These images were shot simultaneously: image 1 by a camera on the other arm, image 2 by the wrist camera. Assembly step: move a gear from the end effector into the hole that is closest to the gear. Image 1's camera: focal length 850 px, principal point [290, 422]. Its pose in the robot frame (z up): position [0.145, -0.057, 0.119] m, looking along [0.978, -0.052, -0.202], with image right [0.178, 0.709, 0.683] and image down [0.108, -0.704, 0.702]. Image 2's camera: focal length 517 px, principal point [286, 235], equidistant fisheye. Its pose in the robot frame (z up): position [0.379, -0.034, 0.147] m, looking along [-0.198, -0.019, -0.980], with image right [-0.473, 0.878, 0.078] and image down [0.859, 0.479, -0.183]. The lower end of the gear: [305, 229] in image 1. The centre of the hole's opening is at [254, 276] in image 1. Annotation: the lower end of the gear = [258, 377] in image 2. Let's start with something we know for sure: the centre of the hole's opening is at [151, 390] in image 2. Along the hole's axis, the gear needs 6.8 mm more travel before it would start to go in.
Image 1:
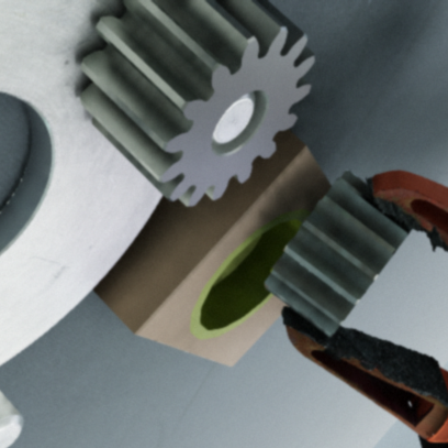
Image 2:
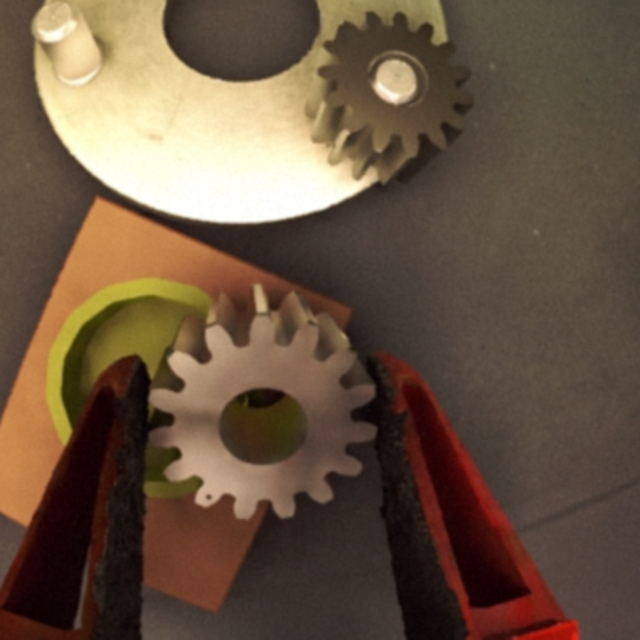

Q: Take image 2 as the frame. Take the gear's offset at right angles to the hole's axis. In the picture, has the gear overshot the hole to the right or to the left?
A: It has overshot to the right.
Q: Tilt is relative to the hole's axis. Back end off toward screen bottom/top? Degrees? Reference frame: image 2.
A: Toward screen bottom, 16°
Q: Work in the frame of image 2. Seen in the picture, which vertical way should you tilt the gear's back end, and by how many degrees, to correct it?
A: Up, 16°
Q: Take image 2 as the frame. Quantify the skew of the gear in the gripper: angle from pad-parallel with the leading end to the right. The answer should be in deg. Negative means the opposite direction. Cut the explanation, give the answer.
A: -1
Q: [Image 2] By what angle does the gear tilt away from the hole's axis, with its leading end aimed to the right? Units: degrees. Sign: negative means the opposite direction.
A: -1
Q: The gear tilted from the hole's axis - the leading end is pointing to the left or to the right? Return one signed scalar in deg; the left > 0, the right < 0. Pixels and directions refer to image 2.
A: 1
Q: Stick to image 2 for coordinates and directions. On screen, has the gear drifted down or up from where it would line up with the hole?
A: Up
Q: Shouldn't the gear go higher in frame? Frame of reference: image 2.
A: No
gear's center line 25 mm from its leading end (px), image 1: [372, 280]
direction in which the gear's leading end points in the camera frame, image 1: [-0.80, -0.60, -0.03]
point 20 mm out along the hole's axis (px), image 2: [133, 401]
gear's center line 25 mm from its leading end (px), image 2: [263, 427]
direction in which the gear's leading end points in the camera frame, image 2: [-0.09, -0.10, 0.99]
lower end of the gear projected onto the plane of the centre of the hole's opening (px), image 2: [257, 374]
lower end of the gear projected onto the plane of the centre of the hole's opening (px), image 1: [290, 214]
